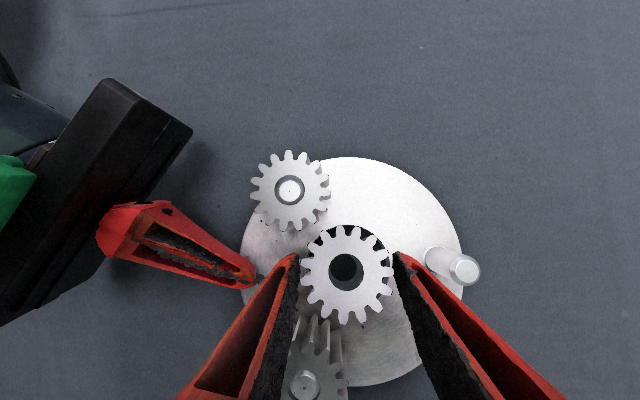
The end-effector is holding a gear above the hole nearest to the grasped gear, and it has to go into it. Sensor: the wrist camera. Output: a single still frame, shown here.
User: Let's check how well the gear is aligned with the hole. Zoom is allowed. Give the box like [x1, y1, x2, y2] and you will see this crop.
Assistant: [260, 190, 420, 350]
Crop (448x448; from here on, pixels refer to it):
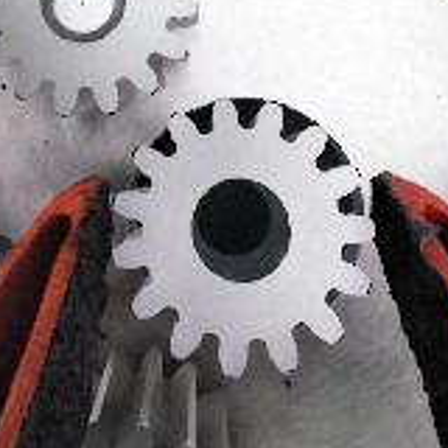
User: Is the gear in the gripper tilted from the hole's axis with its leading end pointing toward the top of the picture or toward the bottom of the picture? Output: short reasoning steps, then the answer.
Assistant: Leading end at [233, 216]
20 mm back along its center line: [238, 225]
If it were straight, that would be at [241, 248]
The difference has a component of 22.1 px toward the top of the picture
At about 6.13 px/mm, that's 22.1 / 6.13 = 3.6 mm
Its rear end leans asin(3.6 / 20) = 10° that way, so its leading end points toward the bottom of the picture
Answer: down
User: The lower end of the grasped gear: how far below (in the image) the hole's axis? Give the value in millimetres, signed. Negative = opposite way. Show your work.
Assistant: Leading end at [233, 216], hole at [245, 214]
Gap along the axis ≈ 8.4 mm
Pushed straight in, it lands at [230, 205]
Its miss has a component of 8.8 px toward the top of the picture
Scale that way ≈ 4.67 px/mm
Offset = 8.8 / 4.67 = 1.9 mm
Answer: -1.9
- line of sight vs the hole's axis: 15 degrees
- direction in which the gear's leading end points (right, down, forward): [0.07, 0.26, 0.96]
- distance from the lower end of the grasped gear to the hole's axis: 3.6 mm
